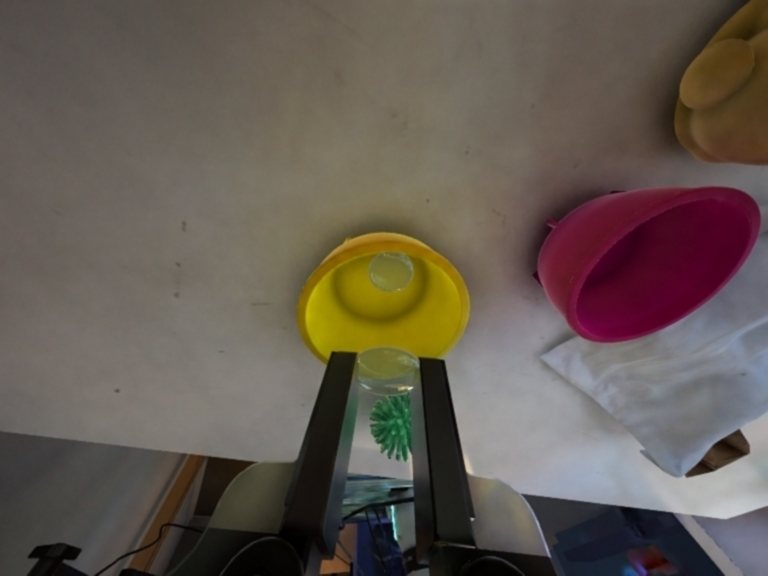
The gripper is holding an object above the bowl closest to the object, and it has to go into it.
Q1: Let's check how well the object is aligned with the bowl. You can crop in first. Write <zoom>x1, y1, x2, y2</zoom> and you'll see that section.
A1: <zoom>240, 200, 520, 480</zoom>
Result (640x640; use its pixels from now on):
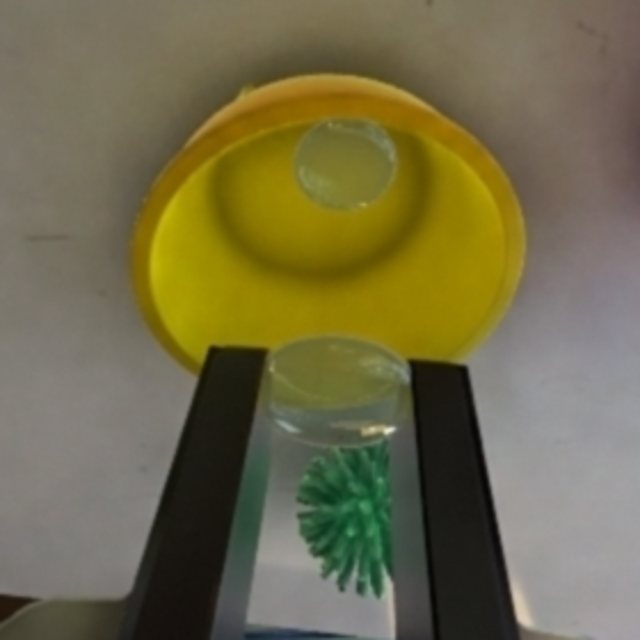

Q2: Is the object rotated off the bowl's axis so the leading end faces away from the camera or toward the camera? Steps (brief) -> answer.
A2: Leading end at [337, 371]
10 mm back along its center line: [332, 449]
If it were straight, that would be at [345, 441]
The difference has a component of 8.7 px away from the camera
At about 5.32 px/mm, that's 8.7 / 5.32 = 1.6 mm
Its rear end leans asin(1.6 / 10) = 9° that way, so its leading end points toward the camera
Answer: toward

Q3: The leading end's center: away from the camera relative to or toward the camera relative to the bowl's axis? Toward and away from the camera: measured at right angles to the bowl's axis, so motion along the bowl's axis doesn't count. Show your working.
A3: Leading end at [337, 371], bowl at [331, 283]
Gap along the axis ≈ 15.0 mm
Pushed straight in, it lands at [328, 294]
Its miss has a component of 10.8 px away from the camera
Scale that way ≈ 5.01 px/mm
Offset = 10.8 / 5.01 = 2.2 mm
Answer: away

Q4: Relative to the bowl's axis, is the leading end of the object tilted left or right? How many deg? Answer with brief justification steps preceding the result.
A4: Leading end at [337, 371]
10 mm back along its center line: [332, 449]
If it were straight, that would be at [345, 441]
The difference has a component of 13.6 px left
At about 8.69 px/mm, that's 13.6 / 8.69 = 1.6 mm
Its rear end leans asin(1.6 / 10) = 9° that way, so its leading end points right
Answer: right, 9 degrees
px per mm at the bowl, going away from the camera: 5.1
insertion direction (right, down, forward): [-0.08, -0.52, 0.85]
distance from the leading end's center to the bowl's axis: 2.3 mm
